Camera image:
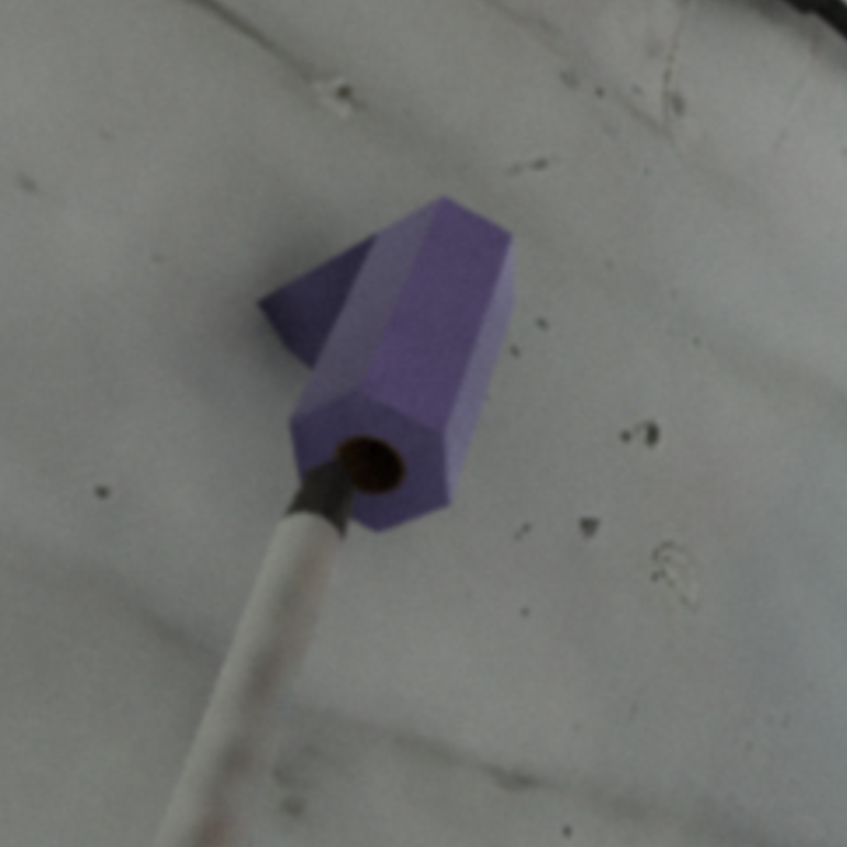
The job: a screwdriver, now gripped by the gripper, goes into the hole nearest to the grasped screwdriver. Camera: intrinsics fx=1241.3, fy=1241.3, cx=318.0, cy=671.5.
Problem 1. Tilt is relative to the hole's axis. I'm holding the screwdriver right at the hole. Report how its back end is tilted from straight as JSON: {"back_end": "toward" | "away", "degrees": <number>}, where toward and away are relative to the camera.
{"back_end": "toward", "degrees": 6}
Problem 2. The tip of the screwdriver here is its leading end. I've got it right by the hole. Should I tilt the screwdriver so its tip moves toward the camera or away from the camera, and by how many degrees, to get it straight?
Tip toward the camera, 6°
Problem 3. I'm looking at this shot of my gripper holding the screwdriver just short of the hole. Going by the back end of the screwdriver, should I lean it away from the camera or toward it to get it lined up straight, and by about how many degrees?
Away from the camera, 6°
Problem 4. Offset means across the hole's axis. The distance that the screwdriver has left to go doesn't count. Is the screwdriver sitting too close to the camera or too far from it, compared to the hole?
Too close
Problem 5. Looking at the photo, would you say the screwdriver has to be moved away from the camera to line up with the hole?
Yes
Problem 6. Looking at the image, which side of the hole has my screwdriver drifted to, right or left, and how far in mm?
Left, 3 mm
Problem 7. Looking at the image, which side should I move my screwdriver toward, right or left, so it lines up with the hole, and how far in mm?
Right, 3 mm
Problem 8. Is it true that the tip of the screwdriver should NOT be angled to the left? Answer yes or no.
yes
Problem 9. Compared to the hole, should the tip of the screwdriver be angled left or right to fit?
Right.
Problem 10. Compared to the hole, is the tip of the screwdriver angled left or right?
Left.
